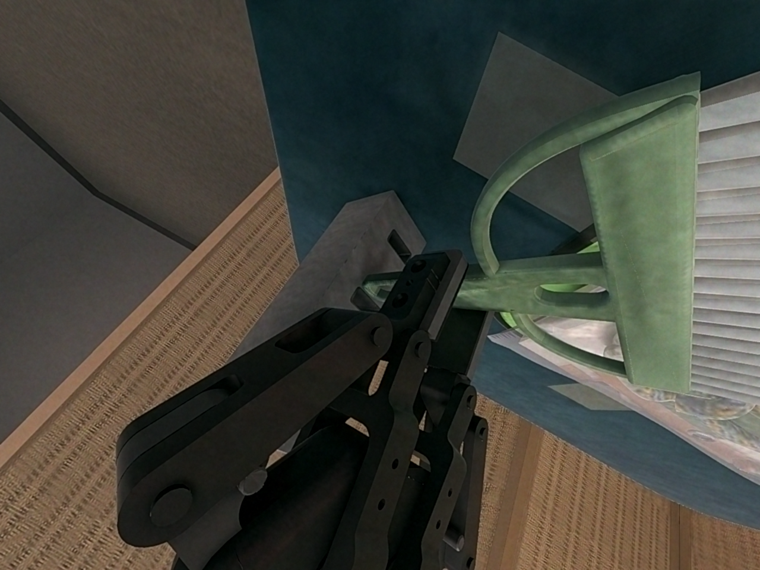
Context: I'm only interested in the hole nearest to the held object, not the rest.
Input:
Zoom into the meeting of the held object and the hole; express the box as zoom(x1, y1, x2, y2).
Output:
zoom(310, 220, 430, 340)
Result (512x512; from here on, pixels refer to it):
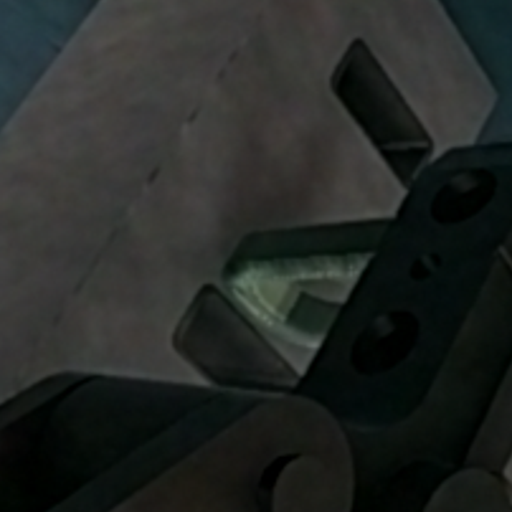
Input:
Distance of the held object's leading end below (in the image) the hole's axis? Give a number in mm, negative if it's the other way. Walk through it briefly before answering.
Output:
Leading end at [245, 287], hole at [241, 364]
Gap along the axis ≈ 0.2 mm
Pushed straight in, it lands at [244, 287]
Its miss has a component of 77.4 px up in the image
Scale that way ≈ 7.26 px/mm
Offset = 77.4 / 7.26 = 10.7 mm
Final answer: -10.7
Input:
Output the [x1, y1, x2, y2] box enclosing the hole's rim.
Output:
[176, 287, 301, 437]
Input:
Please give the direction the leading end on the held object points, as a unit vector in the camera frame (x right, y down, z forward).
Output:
[-0.70, -0.01, 0.71]
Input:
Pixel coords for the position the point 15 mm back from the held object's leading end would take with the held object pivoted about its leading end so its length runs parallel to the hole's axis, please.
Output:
[324, 291]
